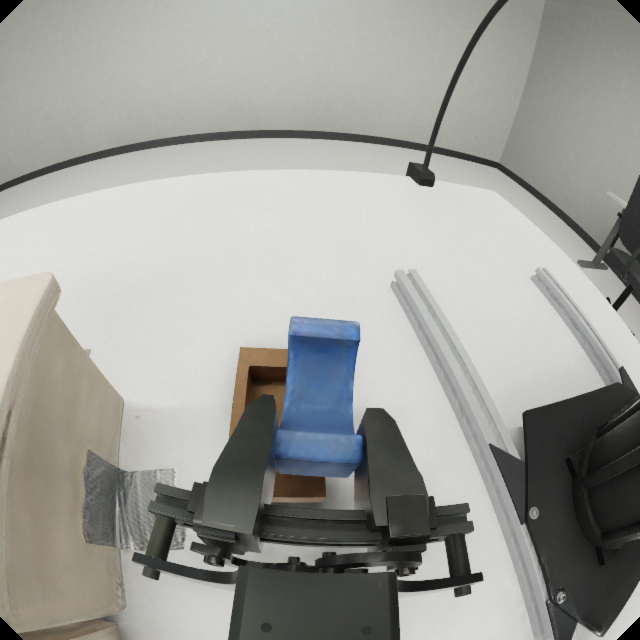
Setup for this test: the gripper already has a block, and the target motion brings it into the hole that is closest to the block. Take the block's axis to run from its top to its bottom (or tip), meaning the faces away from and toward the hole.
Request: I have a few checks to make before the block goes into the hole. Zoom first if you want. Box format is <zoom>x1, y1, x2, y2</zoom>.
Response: <zoom>200, 330, 430, 560</zoom>
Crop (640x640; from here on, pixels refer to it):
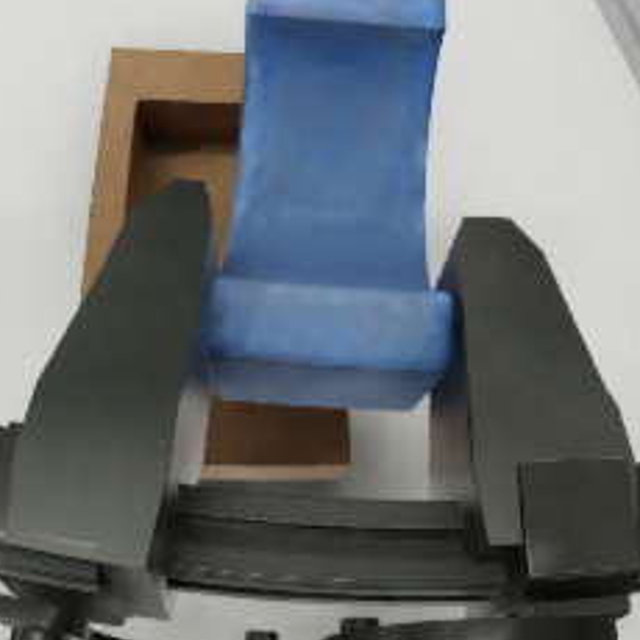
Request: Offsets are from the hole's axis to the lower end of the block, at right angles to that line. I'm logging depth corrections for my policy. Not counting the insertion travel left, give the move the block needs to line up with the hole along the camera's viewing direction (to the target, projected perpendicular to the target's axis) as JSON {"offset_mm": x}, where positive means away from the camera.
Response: {"offset_mm": 7}
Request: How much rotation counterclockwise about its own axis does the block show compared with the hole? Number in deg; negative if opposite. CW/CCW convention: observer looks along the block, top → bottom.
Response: -5
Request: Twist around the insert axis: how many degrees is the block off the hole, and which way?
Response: 5°, clockwise
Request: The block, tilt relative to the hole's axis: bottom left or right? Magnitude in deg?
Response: Right, 2°
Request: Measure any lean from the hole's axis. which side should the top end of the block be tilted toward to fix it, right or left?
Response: right
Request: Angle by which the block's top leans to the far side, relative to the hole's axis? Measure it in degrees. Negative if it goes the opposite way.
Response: -3
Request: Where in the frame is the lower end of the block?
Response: x=326, y=225
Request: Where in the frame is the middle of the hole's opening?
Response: x=202, y=236
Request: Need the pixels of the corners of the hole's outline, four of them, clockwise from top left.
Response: x=136, y=98, x=282, y=104, x=286, y=394, x=110, y=388
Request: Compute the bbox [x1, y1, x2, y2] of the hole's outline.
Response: [110, 98, 286, 394]
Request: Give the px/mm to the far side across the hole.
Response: 4.8
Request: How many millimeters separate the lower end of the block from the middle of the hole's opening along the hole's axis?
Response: 25 mm
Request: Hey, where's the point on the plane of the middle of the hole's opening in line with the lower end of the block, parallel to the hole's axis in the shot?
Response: x=313, y=279
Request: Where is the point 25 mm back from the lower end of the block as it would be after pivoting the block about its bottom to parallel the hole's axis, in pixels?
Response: x=344, y=150
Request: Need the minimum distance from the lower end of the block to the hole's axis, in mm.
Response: 23 mm
